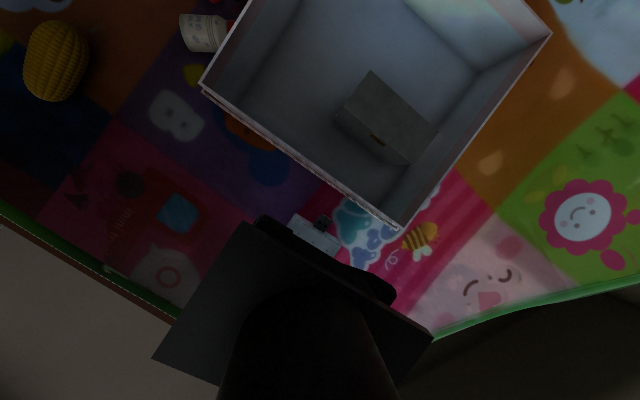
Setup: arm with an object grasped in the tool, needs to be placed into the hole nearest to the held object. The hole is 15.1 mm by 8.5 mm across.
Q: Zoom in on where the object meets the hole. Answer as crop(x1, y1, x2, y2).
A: crop(290, 120, 440, 270)
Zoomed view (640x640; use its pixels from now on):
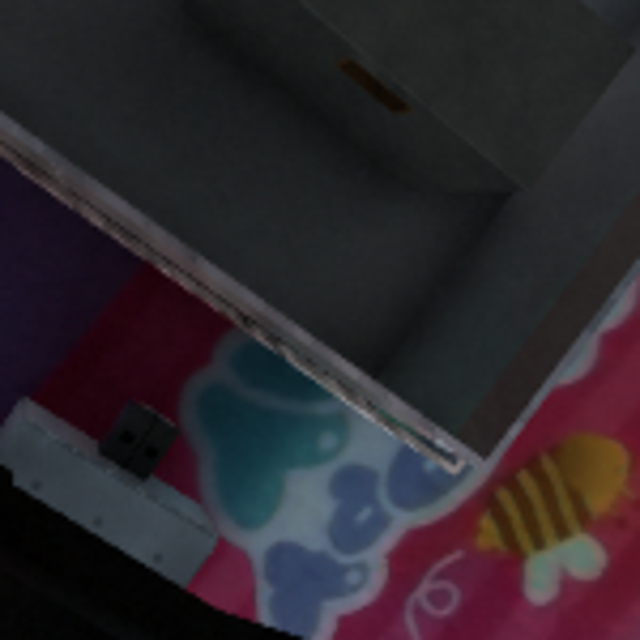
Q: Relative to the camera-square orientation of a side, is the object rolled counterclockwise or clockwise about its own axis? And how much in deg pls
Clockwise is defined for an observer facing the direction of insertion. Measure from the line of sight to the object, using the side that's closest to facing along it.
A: Hard to tell from this view: somewhere between 27° clockwise and 8° counterclockwise. A closer look or another angle would help.
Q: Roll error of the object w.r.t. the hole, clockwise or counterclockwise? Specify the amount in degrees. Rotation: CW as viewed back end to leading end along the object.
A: Can't tell exactly from this view: probably between 26° clockwise and 9° counterclockwise. I'd look again from closer, or from another side.
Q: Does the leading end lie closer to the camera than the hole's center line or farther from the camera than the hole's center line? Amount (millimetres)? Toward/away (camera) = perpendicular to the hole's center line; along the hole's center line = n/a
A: Unclear from this view: somewhere between 4.0 mm closer and 7.0 mm farther. A closer look or another angle would help.
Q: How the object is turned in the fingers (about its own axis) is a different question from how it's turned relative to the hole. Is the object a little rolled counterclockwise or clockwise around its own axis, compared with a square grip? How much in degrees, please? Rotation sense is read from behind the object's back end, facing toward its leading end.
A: Unclear from this view: probably between 17° clockwise and 18° counterclockwise. A closer look or another angle would help.
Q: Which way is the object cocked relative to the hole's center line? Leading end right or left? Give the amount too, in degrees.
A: 2° left
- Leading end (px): (156, 413)
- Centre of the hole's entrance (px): (373, 86)
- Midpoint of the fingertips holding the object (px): (43, 566)
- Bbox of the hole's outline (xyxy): [337, 60, 410, 112]
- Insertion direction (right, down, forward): [0.59, -0.81, -0.07]
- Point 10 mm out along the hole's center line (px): (343, 127)
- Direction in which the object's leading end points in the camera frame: [0.56, -0.82, -0.08]
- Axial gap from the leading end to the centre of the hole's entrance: 79.1 mm
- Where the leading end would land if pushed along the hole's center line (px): (390, 93)
